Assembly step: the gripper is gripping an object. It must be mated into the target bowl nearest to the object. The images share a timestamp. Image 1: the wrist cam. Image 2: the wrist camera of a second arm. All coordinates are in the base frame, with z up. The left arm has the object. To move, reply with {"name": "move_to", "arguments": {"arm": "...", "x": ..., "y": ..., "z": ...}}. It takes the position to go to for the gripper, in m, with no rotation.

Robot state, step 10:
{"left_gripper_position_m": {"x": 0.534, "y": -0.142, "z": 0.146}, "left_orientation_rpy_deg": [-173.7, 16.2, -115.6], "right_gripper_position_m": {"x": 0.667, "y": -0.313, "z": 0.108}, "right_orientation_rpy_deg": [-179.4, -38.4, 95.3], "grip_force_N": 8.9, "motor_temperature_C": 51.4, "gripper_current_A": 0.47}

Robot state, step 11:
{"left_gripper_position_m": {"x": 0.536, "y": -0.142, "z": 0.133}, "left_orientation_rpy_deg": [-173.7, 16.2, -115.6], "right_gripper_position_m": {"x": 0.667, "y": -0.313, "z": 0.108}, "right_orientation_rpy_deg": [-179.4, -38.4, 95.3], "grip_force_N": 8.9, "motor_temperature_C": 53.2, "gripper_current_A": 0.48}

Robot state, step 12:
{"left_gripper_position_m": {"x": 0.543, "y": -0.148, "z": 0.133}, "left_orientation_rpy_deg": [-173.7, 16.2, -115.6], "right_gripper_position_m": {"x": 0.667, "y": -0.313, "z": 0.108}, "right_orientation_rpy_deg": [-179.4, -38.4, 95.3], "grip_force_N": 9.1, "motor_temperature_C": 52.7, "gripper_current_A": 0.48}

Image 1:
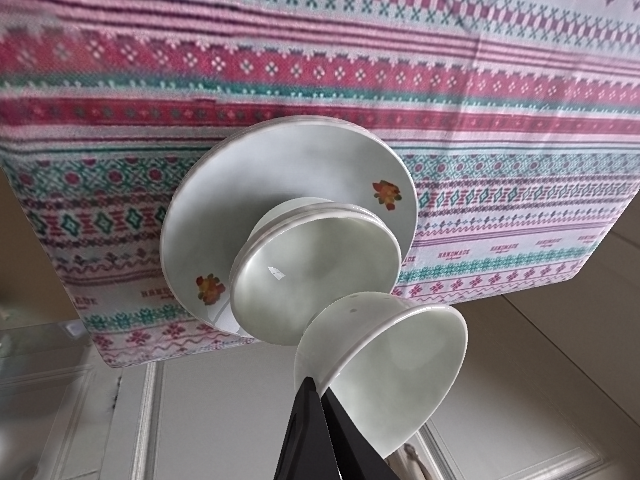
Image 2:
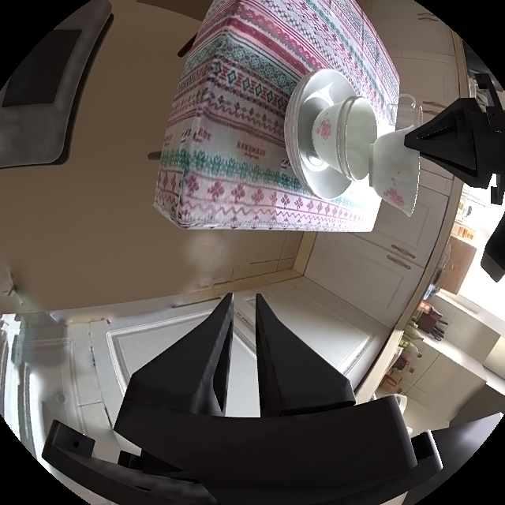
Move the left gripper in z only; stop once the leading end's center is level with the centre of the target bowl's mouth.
{"name": "move_to", "arguments": {"arm": "left", "x": 0.543, "y": -0.148, "z": 0.122}}

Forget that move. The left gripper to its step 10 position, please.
{"name": "move_to", "arguments": {"arm": "left", "x": 0.534, "y": -0.142, "z": 0.146}}
